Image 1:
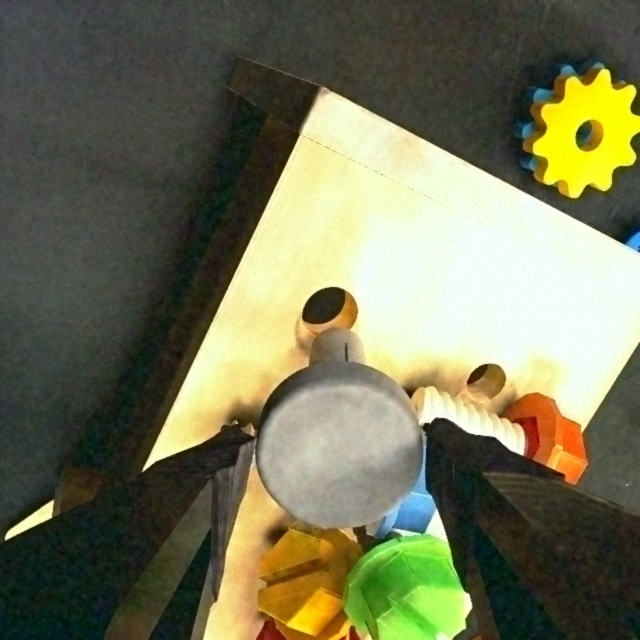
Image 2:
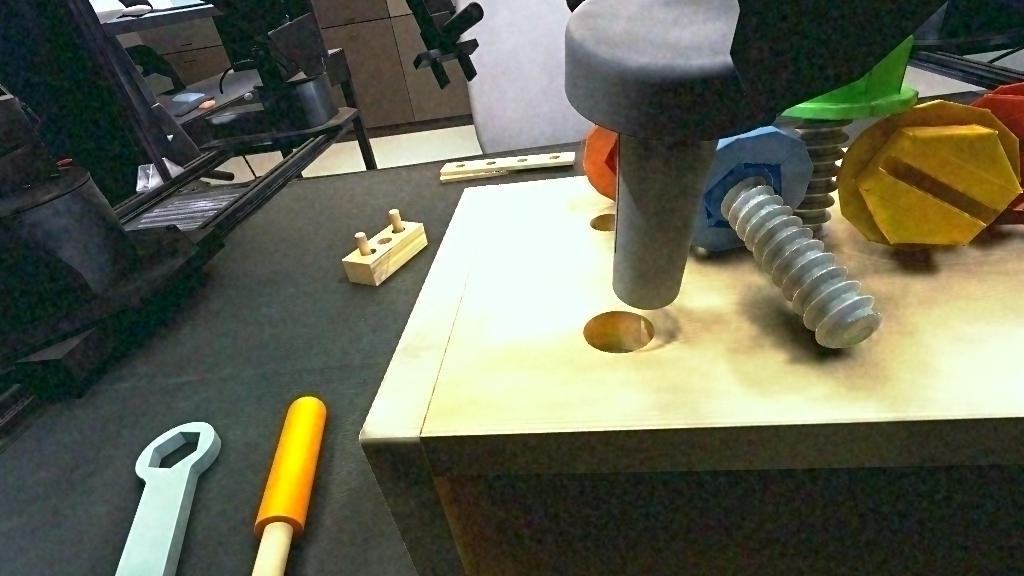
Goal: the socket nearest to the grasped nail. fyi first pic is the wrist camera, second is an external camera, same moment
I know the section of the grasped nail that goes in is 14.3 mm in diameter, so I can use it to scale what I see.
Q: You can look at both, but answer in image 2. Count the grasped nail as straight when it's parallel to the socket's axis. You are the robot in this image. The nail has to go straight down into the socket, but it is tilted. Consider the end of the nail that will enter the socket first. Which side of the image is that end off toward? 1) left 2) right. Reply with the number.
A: 1

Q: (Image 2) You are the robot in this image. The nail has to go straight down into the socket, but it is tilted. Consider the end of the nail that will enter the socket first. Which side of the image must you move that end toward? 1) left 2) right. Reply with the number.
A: 2

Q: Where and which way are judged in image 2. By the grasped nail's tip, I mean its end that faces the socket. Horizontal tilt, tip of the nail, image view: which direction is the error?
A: Left

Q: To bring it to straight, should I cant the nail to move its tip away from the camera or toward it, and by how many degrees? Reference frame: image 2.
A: Tip toward the camera, 15°

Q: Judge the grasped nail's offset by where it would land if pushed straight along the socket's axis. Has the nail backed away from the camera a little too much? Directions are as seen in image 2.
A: Yes

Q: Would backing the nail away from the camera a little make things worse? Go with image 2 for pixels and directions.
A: Yes

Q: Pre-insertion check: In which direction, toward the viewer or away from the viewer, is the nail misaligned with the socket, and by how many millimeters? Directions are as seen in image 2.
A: Away from the viewer, 3.0 mm

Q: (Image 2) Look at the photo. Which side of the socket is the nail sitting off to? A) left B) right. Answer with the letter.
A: B
